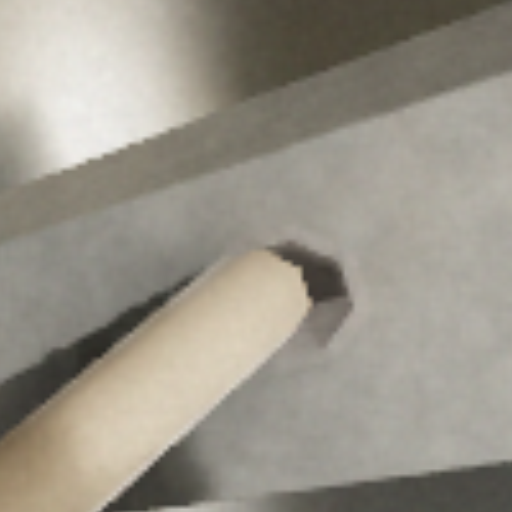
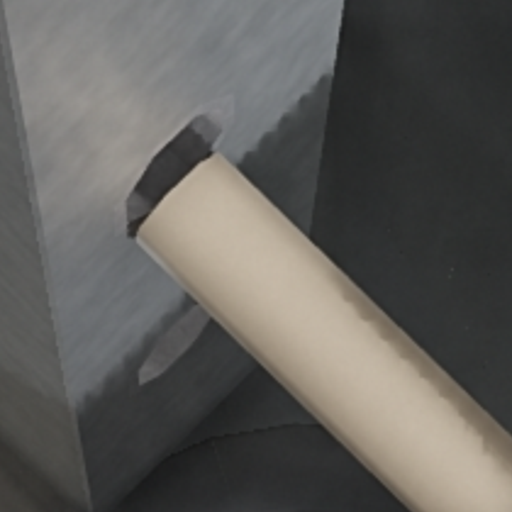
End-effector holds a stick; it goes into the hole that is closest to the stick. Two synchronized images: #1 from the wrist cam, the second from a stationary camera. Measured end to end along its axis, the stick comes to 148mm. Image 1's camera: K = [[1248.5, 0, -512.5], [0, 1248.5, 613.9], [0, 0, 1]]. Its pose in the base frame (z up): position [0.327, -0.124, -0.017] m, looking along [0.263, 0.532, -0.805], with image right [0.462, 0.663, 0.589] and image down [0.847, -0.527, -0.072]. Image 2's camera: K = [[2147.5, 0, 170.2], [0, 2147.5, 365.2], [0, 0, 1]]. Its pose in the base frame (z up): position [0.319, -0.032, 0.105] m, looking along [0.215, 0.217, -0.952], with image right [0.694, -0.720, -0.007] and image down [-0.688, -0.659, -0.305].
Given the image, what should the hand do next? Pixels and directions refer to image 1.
Swing the stick's rear end 6.6 degrees right and 4.7 degrees up in the image, pivoting on its leading end. Move the stick 2.2 mm right. Then push it straight in.
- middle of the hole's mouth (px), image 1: (280, 301)
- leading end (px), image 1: (254, 298)
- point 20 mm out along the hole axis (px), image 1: (214, 381)
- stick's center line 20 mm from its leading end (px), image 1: (157, 382)
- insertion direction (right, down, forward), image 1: [0.66, -0.53, 0.53]
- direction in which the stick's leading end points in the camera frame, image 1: [0.74, -0.53, 0.42]
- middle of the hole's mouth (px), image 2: (174, 164)
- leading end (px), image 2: (176, 196)
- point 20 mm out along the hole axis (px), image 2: (340, 311)
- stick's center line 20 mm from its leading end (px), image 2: (336, 352)
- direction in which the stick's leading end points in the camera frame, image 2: [-0.71, -0.70, 0.08]
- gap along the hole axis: 1.8 mm
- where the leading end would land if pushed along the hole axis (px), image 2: (162, 183)
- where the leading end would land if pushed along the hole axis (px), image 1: (260, 291)
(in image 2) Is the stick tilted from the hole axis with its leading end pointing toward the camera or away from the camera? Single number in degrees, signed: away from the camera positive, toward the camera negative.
-7.7
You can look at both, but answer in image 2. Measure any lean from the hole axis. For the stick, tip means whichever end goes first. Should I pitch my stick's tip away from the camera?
Yes.
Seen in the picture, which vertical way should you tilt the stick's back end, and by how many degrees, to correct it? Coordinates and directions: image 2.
Up, 2.6°
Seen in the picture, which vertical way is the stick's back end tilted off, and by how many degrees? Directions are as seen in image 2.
Down, 2.6°
